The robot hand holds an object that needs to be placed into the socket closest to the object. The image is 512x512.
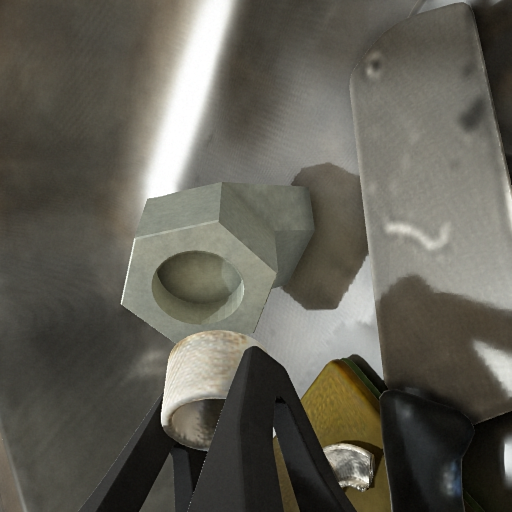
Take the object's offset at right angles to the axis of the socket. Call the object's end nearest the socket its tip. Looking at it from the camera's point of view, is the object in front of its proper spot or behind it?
front
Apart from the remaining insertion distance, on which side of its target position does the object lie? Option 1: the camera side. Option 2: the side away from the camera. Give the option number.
1
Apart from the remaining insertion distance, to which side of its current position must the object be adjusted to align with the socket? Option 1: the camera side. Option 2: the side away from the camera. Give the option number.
2
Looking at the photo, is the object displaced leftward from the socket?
No
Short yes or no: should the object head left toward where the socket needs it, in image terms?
Yes
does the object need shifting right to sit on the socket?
no
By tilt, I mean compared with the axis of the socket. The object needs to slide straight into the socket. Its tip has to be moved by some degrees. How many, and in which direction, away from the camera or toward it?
8.8 degrees, away from the camera.
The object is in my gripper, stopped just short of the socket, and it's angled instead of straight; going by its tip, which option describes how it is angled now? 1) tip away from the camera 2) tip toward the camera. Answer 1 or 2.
2
